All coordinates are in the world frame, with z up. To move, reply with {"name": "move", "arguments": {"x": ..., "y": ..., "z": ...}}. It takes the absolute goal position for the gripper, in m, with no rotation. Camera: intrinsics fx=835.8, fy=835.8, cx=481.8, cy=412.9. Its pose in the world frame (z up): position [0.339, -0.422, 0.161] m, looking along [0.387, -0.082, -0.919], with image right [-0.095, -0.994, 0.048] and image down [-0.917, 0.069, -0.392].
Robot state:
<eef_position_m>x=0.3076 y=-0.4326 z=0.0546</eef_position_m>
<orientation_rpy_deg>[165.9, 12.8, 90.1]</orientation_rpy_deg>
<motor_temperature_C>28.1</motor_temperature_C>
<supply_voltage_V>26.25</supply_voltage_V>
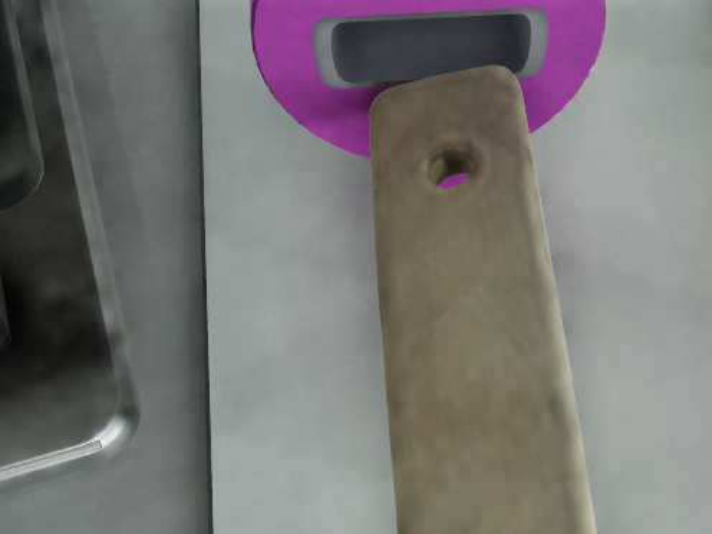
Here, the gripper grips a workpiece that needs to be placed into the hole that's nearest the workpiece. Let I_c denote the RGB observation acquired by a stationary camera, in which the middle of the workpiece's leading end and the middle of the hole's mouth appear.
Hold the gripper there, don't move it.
{"name": "move", "arguments": {"x": 0.3076, "y": -0.4326, "z": 0.0546}}
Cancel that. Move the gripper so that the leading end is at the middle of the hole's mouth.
{"name": "move", "arguments": {"x": 0.3077, "y": -0.4309, "z": 0.0618}}
